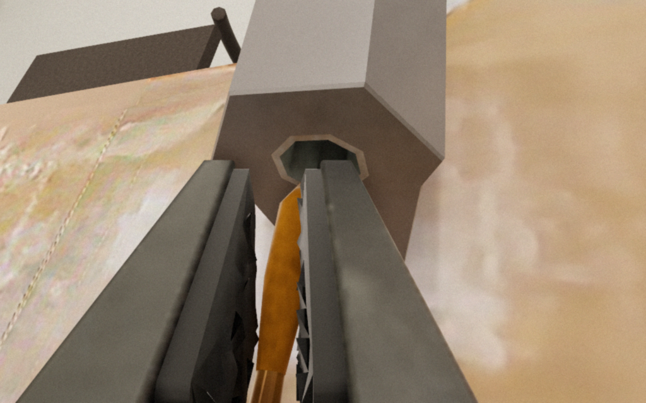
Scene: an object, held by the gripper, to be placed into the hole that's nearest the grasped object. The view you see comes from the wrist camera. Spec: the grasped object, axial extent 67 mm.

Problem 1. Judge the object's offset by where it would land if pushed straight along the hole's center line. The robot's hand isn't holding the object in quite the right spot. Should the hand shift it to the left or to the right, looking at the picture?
It should shift it to the right.
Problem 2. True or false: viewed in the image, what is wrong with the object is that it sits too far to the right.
False
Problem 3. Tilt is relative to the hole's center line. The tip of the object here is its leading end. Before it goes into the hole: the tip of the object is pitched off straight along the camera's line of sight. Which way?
Toward the lens
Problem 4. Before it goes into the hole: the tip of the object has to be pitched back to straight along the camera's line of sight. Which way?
Away from the lens
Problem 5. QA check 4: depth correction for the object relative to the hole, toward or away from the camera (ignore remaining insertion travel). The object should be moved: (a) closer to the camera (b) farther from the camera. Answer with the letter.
a
